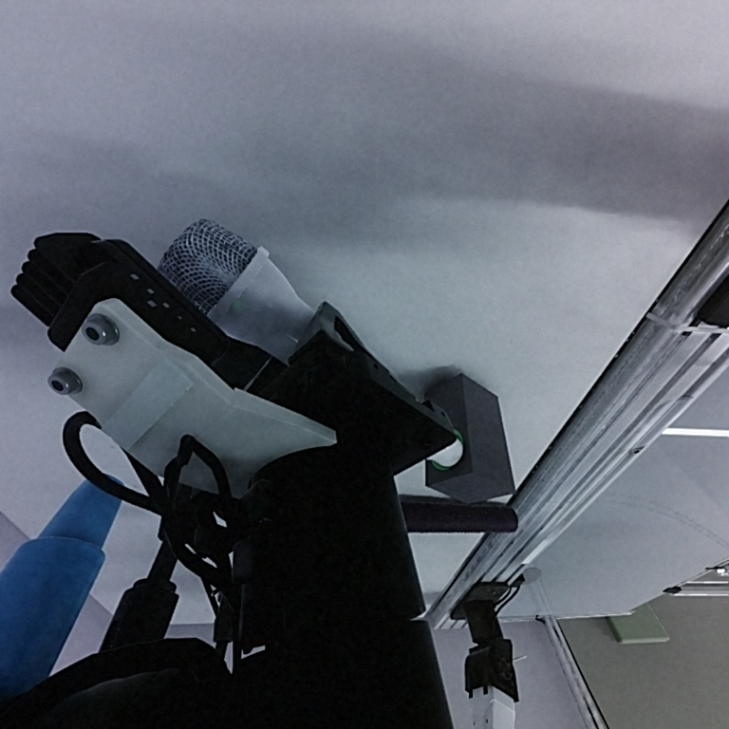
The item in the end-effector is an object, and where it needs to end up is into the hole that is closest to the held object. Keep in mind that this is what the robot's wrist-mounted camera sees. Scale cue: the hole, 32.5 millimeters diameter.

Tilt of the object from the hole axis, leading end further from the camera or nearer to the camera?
further

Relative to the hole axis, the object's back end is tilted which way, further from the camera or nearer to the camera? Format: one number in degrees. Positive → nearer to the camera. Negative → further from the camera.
6

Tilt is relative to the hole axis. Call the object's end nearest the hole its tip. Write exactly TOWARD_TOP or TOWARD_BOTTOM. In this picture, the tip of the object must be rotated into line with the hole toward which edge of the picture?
TOWARD_TOP

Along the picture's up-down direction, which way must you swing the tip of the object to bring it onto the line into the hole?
Upward

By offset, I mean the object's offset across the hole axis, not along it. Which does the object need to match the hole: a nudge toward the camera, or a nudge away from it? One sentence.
It needs a nudge away from the camera.

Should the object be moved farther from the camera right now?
Yes
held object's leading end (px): (449, 452)
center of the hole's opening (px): (446, 448)
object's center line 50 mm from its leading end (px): (412, 424)
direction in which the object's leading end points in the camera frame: [0.68, 0.55, 0.48]
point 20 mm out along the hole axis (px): (429, 440)
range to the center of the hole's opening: 28.9 cm
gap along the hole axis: 3.6 mm
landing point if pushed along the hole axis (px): (452, 453)
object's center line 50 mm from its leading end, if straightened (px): (404, 429)
